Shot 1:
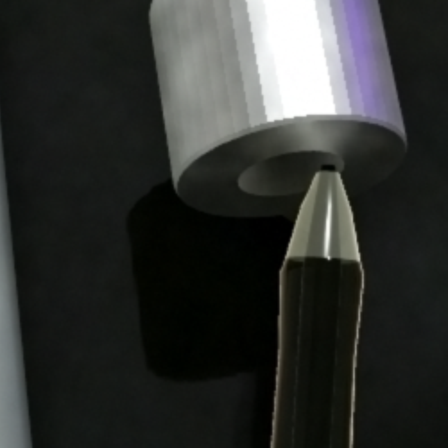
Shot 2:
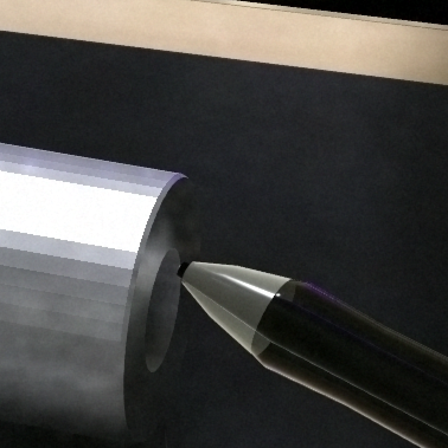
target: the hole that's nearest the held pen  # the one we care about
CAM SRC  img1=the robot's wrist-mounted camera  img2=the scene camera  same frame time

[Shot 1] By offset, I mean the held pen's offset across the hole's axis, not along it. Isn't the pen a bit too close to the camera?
Yes
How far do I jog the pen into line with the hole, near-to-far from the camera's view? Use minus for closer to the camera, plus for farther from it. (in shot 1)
+2.4 mm
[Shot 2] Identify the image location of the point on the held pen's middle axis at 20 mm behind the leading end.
[319, 342]
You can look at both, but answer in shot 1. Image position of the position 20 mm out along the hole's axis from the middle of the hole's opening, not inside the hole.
[315, 310]
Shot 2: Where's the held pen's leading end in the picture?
[177, 267]
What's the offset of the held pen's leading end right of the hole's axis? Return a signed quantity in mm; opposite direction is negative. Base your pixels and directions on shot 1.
5.4
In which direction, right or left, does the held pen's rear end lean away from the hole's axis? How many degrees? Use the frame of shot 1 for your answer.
Left, 14°
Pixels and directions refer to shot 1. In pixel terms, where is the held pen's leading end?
[328, 162]
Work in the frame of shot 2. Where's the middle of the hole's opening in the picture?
[163, 310]
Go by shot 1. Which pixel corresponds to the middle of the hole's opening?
[291, 174]
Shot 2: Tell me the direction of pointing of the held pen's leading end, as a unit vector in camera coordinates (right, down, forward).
[-0.86, -0.44, 0.26]
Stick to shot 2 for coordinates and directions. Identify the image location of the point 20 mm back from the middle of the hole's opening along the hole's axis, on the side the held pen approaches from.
[323, 338]
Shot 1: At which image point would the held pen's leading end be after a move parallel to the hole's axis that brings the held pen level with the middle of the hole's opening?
[328, 160]
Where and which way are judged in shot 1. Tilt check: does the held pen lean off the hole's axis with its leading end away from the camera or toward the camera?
Toward
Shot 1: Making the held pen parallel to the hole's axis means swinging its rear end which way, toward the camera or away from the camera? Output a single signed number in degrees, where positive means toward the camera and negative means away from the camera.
11
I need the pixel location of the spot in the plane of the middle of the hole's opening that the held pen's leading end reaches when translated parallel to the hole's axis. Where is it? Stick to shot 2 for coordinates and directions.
[175, 267]
